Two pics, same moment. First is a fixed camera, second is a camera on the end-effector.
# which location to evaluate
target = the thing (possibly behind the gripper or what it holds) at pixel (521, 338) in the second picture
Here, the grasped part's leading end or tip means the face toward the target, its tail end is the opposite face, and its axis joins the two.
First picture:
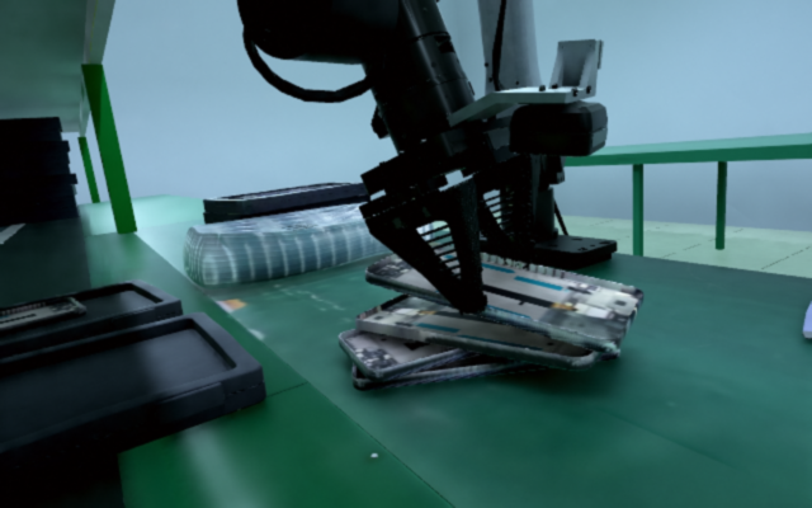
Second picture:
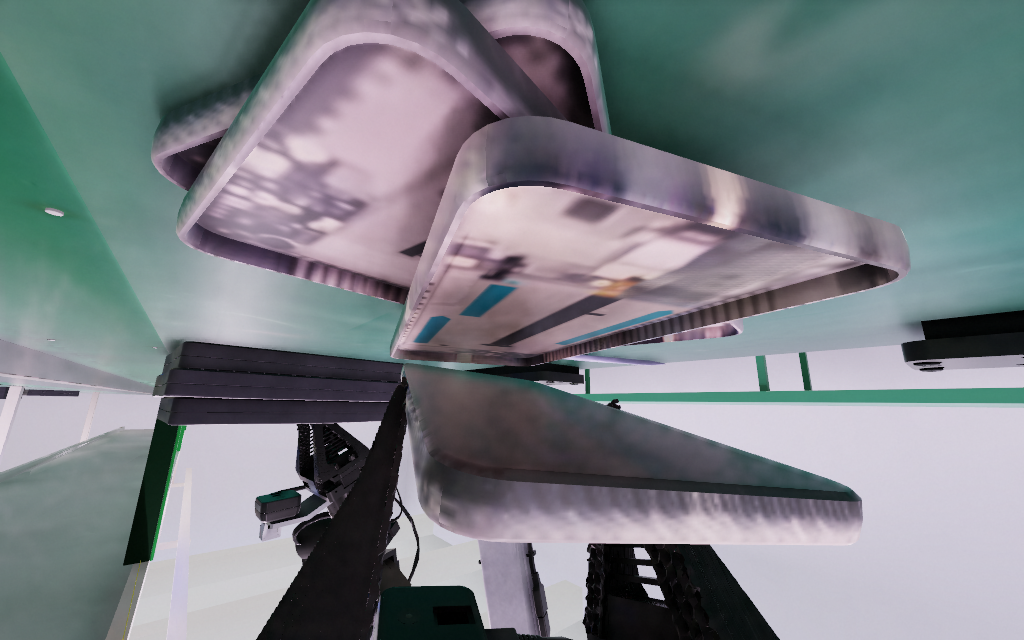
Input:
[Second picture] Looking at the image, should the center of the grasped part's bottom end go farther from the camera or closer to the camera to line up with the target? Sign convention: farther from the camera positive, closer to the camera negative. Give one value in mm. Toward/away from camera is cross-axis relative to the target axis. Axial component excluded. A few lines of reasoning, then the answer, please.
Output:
The second picture: leading end at (518, 394), target at (521, 338)
The first picture: leading end at (495, 290), target at (478, 316)
Let g be the gap along the axis, d the offset away from the second picture's camera, and s the offset to the right in the second picture
s ≈ -0.6 mm
In the second picture it looks 19.5 mm out along the axis: 0.98 g + 0.18 d = 19.5
In the first picture it looks 12.1 mm across the axis (right is positive): 0.99 d + 0.15 s = 12.1
Solving: g = 17.6 mm, d = 12.3 mm
Final answer: -12.3
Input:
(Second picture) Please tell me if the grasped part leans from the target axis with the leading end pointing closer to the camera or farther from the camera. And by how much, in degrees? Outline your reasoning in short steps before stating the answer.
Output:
If it were straight, the grasped part would be seen about 88° from end-on
It's seen about 96° from end-on
Its tail end leans 96 - 88 = 8° farther from the camera, so its leading end points closer to the camera
Final answer: closer, 8°
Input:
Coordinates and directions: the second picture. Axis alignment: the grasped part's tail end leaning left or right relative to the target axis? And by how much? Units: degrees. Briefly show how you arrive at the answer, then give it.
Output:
Leading end at (518, 394)
10 mm back along its center line: (514, 422)
If it were straight, that would be at (518, 423)
The difference has a component of 4.2 px left
At about 2.88 px/mm, that's 4.2 / 2.88 = 1.5 mm
Its tail end leans asin(1.5 / 10) = 9° that way, so its leading end points right
Final answer: left, 9°
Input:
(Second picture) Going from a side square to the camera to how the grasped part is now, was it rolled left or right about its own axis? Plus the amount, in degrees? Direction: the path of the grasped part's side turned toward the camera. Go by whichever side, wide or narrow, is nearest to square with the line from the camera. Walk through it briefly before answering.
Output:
Across its leading end, its midline runs from (408, 379) to (612, 406)
Square to the camera, that would run from (413, 376) to (627, 412)
So it's rolled about 20° right
Final answer: right, 20°
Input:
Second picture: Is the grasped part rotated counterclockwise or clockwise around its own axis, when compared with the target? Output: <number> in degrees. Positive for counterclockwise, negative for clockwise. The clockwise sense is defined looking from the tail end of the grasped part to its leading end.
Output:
2
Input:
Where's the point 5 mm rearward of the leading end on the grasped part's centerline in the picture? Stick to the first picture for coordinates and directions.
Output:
(496, 283)
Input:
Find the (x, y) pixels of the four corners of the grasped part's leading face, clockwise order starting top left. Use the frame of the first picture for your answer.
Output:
(359, 281), (420, 247), (645, 300), (614, 358)
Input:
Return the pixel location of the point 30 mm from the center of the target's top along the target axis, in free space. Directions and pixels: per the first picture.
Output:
(475, 272)
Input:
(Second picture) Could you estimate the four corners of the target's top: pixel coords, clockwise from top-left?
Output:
(473, 153), (943, 274), (528, 367), (387, 358)
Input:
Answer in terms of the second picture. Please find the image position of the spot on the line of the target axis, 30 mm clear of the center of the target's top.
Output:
(520, 433)
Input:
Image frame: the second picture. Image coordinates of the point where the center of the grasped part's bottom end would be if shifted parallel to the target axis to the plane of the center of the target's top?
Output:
(519, 344)
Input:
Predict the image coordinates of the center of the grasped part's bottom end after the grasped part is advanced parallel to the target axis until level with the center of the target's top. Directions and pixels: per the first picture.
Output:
(497, 316)
